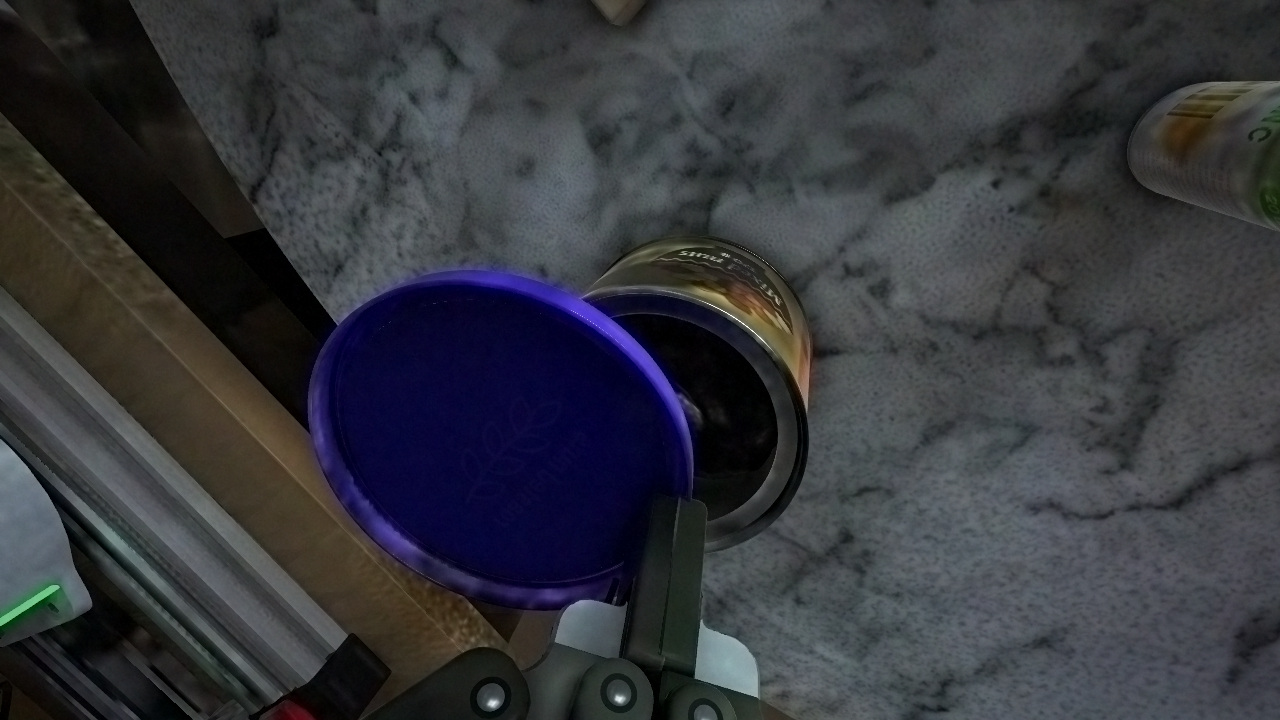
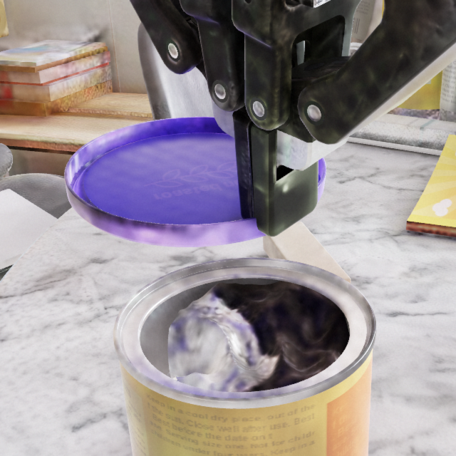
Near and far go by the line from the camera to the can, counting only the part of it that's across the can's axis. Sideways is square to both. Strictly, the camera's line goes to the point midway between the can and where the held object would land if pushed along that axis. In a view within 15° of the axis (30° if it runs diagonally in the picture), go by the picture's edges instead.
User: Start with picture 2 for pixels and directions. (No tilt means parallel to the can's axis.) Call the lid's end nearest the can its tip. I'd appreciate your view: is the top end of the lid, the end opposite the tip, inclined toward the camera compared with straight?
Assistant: Yes
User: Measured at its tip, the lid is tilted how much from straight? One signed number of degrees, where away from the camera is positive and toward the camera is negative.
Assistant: +5.0°
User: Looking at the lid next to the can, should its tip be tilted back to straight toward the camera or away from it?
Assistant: Its tip should be tilted back toward the camera.
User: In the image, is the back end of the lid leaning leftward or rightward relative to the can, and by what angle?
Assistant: Rightward, 2.3°
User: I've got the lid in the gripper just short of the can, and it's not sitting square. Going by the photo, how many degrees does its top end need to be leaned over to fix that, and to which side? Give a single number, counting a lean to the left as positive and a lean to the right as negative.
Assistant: 2.3°
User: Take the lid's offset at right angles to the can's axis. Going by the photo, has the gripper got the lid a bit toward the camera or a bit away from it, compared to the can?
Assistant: A bit away from the camera, 25.4 mm.
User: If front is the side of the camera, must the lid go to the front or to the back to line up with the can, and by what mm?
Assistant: To the front, 25.4 mm.
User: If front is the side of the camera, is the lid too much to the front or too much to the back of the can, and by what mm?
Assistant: Too much to the back, 25.4 mm.
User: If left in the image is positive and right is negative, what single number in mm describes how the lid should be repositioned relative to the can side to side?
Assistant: -12.7 mm
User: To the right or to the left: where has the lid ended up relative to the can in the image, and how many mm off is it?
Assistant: To the left, 12.7 mm
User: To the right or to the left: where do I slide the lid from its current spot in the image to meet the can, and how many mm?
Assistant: To the right, 12.7 mm
